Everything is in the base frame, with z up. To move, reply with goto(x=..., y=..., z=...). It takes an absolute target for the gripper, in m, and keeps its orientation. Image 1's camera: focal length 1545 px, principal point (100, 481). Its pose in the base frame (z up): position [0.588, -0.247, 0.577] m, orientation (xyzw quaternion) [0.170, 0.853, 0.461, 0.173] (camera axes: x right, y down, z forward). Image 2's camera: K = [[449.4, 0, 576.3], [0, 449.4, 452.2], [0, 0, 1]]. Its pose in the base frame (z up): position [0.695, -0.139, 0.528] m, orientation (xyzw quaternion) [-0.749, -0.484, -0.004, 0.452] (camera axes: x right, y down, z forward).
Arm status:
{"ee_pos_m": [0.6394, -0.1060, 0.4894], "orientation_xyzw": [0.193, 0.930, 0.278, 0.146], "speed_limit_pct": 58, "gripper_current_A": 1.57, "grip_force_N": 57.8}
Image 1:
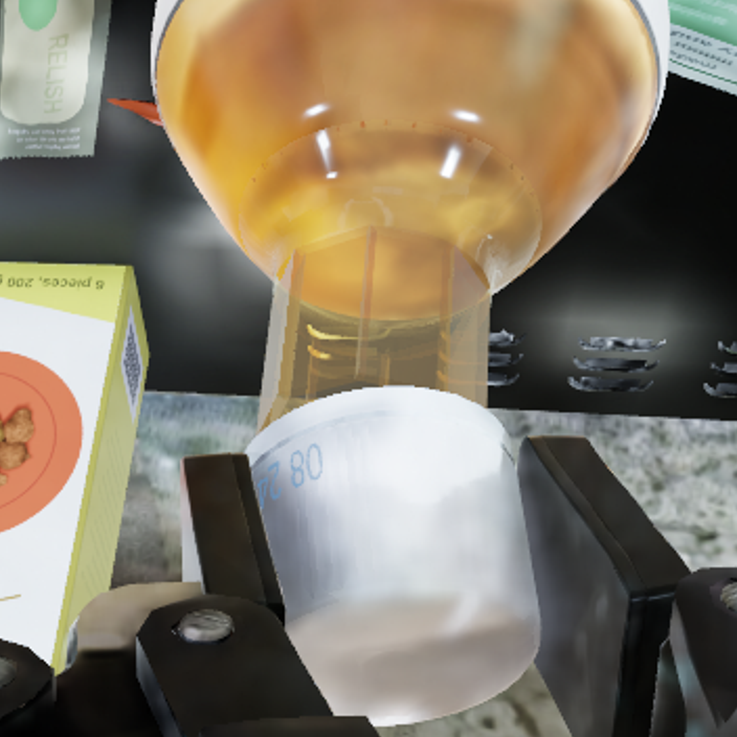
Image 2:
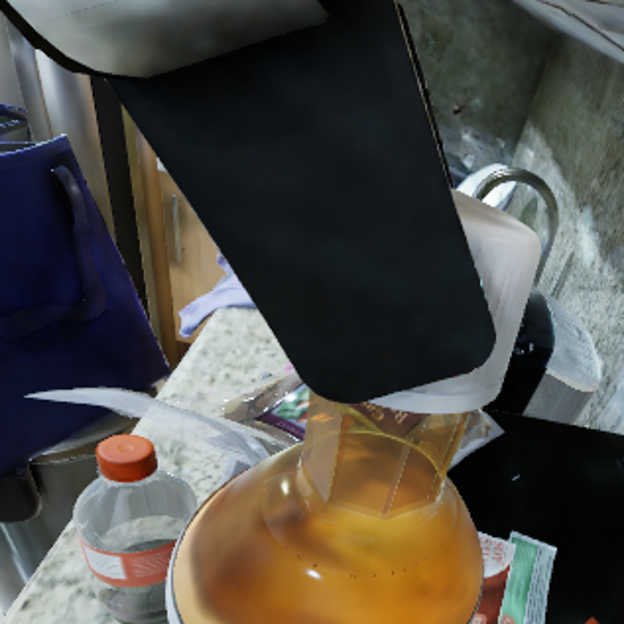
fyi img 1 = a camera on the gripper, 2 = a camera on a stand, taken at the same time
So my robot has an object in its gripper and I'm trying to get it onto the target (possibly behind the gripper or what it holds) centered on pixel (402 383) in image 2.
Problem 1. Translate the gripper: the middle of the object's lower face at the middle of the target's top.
goto(x=0.6400, y=-0.1062, z=0.4851)
